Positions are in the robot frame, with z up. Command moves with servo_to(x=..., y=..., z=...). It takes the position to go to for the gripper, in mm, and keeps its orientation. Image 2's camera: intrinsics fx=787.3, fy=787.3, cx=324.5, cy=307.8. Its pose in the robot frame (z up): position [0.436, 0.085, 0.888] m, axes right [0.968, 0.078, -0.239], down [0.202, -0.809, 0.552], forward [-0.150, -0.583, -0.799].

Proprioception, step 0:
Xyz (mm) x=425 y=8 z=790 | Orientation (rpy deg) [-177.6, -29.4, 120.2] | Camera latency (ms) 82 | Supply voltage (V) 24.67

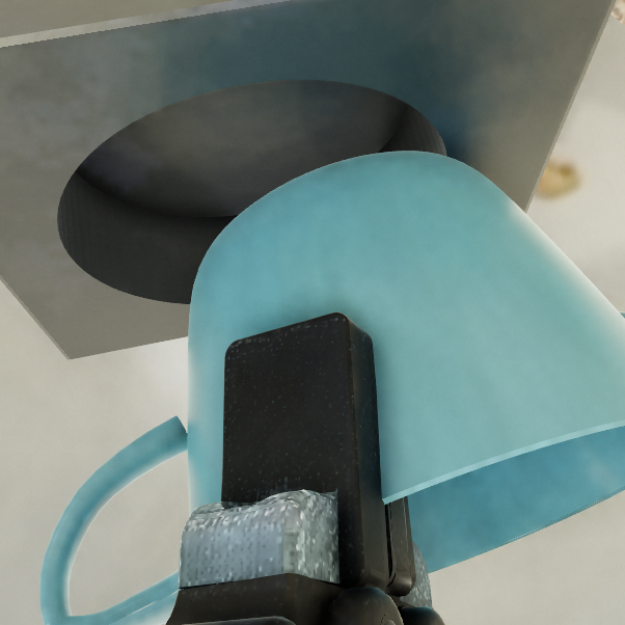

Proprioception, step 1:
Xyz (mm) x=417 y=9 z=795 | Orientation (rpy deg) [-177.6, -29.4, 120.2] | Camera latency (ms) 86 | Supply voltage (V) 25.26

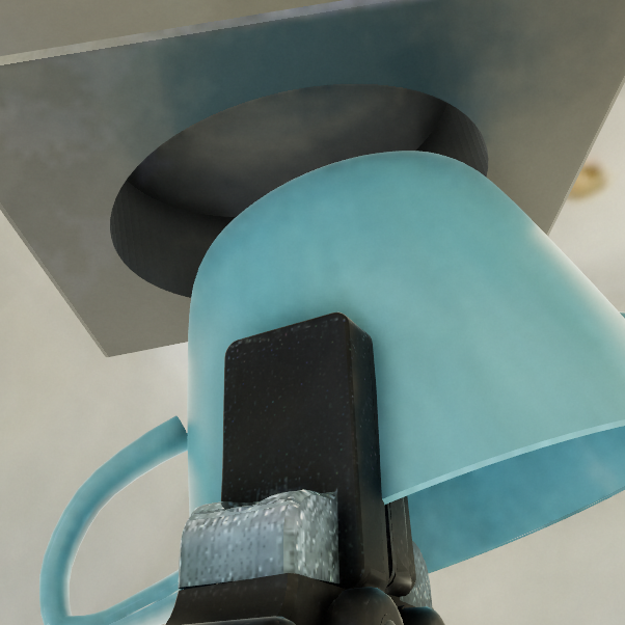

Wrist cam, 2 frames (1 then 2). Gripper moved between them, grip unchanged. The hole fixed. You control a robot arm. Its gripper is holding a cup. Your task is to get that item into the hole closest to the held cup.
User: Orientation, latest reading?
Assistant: [-177.6, -29.4, 120.2]

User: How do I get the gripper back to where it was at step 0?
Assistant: servo_to(x=425, y=8, z=790)
